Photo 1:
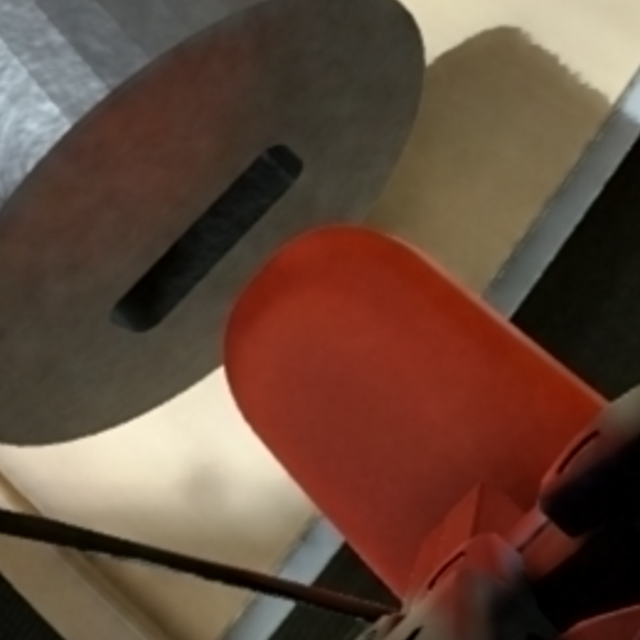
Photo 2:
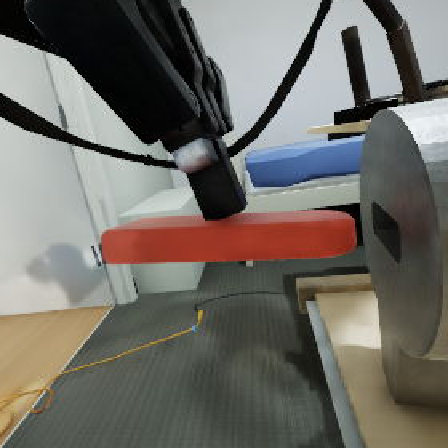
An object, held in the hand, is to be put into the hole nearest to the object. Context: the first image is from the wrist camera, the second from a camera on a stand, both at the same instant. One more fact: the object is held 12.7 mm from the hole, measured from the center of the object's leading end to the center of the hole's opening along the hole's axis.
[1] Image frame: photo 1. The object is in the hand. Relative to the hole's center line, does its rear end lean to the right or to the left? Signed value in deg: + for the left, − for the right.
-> 0
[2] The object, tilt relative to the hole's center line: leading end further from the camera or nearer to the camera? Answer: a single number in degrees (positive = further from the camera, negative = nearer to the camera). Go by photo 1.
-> 1
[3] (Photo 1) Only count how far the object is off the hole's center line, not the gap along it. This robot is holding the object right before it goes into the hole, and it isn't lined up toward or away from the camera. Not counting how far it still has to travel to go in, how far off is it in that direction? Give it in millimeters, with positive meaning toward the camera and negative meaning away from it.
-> +2 mm
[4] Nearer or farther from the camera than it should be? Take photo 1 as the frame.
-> nearer
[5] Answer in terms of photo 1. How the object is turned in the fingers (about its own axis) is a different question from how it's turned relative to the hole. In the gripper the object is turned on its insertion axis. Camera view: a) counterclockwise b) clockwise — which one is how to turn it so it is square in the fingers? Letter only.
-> b
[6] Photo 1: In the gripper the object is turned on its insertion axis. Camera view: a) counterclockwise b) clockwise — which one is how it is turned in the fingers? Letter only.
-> a
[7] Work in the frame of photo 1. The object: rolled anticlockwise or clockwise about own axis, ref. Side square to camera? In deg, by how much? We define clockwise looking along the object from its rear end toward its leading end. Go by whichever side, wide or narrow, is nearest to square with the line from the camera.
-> 14° anticlockwise
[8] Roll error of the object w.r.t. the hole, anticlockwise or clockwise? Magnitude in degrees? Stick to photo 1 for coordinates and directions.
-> 8° anticlockwise
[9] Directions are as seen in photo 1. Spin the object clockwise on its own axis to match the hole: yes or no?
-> Yes
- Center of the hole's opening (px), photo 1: (208, 241)
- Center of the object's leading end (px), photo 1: (272, 274)
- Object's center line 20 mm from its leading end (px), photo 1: (357, 361)
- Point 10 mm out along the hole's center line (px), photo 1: (247, 283)
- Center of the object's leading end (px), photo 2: (354, 229)
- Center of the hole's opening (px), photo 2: (384, 228)
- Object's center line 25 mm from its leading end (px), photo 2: (295, 232)
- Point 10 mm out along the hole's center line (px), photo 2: (359, 229)
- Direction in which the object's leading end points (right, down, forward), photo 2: [0.95, -0.07, -0.30]
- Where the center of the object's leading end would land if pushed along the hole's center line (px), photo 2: (386, 227)
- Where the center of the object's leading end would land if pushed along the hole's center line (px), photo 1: (221, 221)
